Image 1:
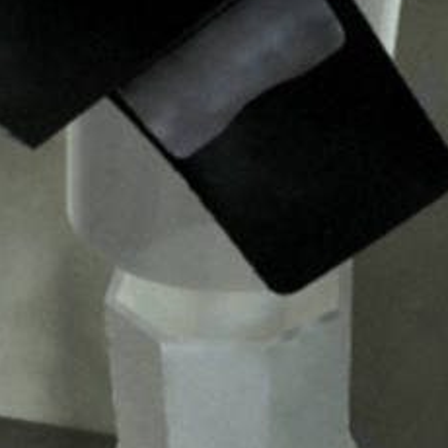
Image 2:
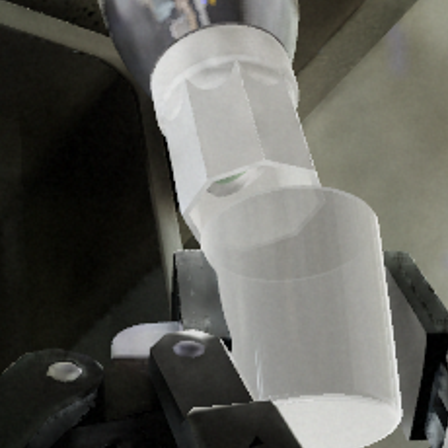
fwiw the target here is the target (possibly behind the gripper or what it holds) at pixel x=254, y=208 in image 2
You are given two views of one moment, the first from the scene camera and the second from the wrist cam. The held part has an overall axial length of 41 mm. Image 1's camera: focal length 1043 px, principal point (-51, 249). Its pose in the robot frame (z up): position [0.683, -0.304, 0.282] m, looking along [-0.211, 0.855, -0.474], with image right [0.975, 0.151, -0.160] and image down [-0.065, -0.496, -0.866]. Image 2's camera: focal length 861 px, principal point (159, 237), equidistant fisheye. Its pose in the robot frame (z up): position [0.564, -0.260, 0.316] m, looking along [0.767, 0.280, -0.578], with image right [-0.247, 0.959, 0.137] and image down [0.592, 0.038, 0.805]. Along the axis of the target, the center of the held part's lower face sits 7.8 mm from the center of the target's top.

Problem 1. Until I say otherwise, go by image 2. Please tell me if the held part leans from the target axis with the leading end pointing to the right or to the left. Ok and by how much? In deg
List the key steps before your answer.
Leading end at (289, 238)
30 mm back along its center line: (304, 376)
If it were straight, that would be at (325, 371)
The difference has a component of 21.3 px to the left
At about 5.48 px/mm, that's 21.3 / 5.48 = 3.9 mm
Its back end leans asin(3.9 / 30) = 7° that way, so its leading end points to the right
Final answer: Right, 7°

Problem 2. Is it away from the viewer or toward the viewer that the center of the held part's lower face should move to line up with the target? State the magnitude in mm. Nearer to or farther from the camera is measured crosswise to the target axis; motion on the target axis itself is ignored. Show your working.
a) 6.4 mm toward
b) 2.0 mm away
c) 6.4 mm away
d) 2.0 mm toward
Image 2: leading end at (289, 238), target at (254, 208)
Image 1: leading end at (214, 202), target at (227, 280)
Let g be the gap along the axis, d the offset away from image 2's camera, and s the offset to the right in image 2
s ≈ 5.3 mm
In image 2 it looks 7.4 mm out along the axis: 0.81 g + 0.59 d - 0.01 s = 7.4
In image 1 it looks -1.1 mm across the axis (right is positive): 0.85 d - 0.53 s = -1.1
Solving: g = 7.7 mm, d = 2.0 mm
Final answer: d

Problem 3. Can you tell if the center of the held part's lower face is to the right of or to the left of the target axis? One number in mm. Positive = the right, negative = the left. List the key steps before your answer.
Leading end at (289, 238), target at (254, 208)
Gap along the axis ≈ 7.8 mm
Pushed straight on, it lands at (281, 207)
Its miss has a component of 26.1 px to the right
Scale that way ≈ 4.89 px/mm
Offset = 26.1 / 4.89 = 5.3 mm
Final answer: 5.3

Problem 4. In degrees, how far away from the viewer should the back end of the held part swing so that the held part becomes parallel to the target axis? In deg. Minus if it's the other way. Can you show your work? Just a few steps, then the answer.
Leading end at (289, 238)
30 mm back along its center line: (304, 376)
If it were straight, that would be at (325, 371)
The difference has a component of 1.5 px away from the viewer
At about 2.24 px/mm, that's 1.5 / 2.24 = 0.7 mm
Its back end leans asin(0.7 / 30) = 1° that way, so its leading end points toward the viewer
Final answer: -1
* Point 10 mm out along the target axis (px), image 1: (224, 207)
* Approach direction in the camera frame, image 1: [0.16, 0.87, 0.47]
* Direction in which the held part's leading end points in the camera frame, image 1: [0.09, 0.81, 0.57]
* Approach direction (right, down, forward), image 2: [-0.14, -0.80, 0.58]
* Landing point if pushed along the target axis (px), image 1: (217, 257)

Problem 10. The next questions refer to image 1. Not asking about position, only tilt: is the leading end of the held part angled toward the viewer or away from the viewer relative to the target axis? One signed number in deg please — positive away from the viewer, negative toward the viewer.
6

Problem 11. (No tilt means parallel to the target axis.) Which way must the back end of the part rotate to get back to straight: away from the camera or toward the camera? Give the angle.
Away from the camera, 6°

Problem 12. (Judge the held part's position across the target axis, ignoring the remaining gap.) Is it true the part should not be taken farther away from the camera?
Yes
